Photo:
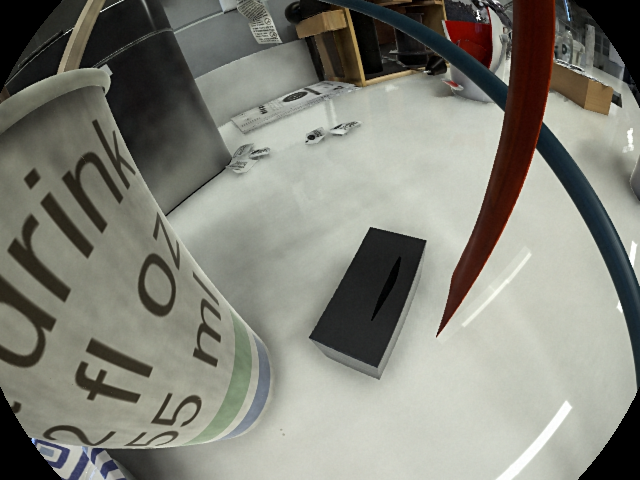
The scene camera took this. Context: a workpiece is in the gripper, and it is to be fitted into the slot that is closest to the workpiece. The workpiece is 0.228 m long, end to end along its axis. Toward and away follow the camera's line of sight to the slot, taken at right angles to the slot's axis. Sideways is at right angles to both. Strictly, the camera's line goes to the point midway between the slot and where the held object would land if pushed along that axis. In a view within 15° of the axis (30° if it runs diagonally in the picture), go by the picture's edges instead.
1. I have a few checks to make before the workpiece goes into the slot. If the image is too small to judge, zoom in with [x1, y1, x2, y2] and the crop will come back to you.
[200, 40, 590, 430]
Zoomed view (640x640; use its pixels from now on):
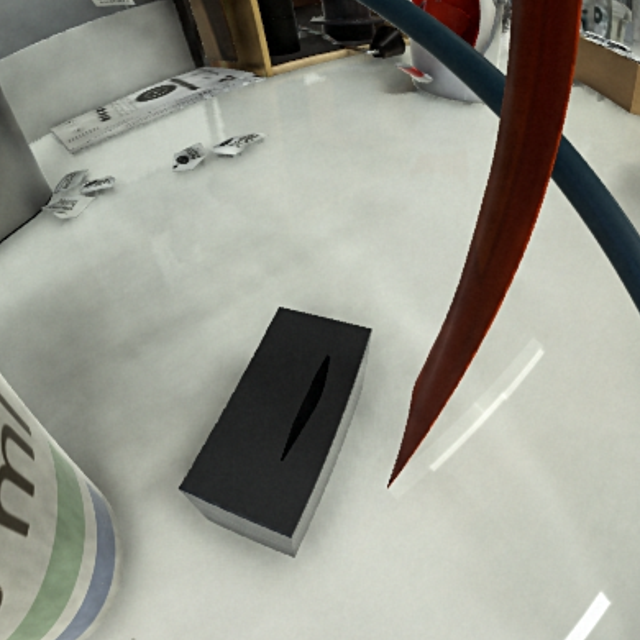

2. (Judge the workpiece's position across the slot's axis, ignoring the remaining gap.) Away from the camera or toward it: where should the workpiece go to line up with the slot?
Away from it

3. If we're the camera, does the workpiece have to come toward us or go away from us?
away from us

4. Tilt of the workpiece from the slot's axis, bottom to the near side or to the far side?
Near side

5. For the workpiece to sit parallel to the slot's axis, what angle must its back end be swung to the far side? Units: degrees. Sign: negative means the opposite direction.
-7

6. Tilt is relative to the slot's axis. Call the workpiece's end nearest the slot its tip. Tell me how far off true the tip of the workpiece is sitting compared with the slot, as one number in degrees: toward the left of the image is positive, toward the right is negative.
6°

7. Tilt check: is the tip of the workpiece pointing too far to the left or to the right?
left
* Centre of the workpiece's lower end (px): (404, 431)
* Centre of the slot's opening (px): (309, 405)
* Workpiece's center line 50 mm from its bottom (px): (510, 183)
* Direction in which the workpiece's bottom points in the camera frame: [0.10, 0.71, 0.70]
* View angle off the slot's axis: 29 deg
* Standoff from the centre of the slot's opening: 2.8 mm
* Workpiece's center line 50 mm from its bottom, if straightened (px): (479, 198)
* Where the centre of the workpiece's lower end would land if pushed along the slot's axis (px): (401, 437)
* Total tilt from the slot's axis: 9 deg
